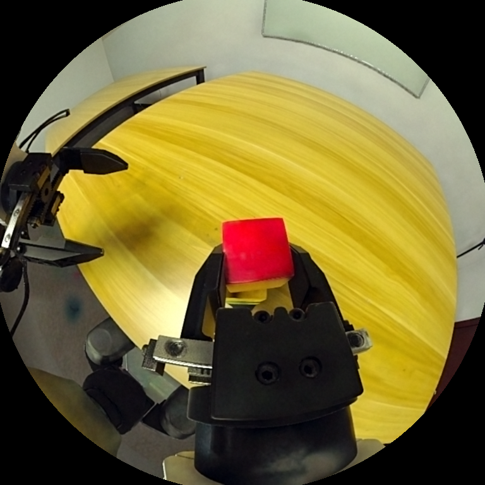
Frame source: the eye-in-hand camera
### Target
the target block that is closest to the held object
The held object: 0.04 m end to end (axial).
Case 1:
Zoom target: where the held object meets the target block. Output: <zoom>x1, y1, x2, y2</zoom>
<zoom>180, 210, 310, 340</zoom>
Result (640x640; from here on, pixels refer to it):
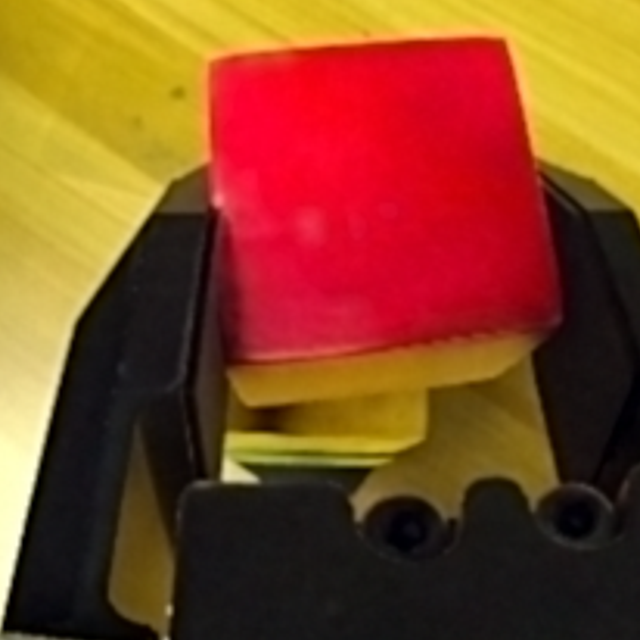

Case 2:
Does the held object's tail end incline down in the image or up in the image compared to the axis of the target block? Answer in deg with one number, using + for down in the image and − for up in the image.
0

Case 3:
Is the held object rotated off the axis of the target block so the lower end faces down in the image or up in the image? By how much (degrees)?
0°

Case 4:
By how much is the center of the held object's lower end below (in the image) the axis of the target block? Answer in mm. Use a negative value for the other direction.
-7.1

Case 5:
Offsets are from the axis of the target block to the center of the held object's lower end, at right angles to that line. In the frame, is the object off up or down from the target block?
up

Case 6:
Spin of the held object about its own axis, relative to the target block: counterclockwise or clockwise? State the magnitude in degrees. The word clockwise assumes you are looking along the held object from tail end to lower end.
Counterclockwise, 7°

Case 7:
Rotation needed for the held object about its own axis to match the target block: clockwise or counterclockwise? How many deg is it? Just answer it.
Clockwise, 7°

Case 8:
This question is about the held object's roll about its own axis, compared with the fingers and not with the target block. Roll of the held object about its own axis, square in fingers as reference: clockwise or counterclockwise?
Counterclockwise

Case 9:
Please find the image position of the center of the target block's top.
(309, 319)

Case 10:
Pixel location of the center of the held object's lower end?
(358, 273)

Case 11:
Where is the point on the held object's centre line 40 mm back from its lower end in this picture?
(384, 185)

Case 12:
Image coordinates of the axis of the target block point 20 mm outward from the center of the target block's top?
(315, 288)

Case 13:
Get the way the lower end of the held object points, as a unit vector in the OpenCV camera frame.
[-0.02, 0.38, 0.92]

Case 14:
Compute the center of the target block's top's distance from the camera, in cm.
13.6 cm

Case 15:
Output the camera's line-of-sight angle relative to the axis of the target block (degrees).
12°

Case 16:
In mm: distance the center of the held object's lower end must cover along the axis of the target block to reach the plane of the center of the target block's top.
Hard to tell from nearly end-on: about 0 to 14 mm. A look from the side would settle it.

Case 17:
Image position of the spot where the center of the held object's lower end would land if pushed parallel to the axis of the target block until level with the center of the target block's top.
(357, 276)

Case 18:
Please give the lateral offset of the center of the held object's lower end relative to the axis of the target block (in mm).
10.4 mm
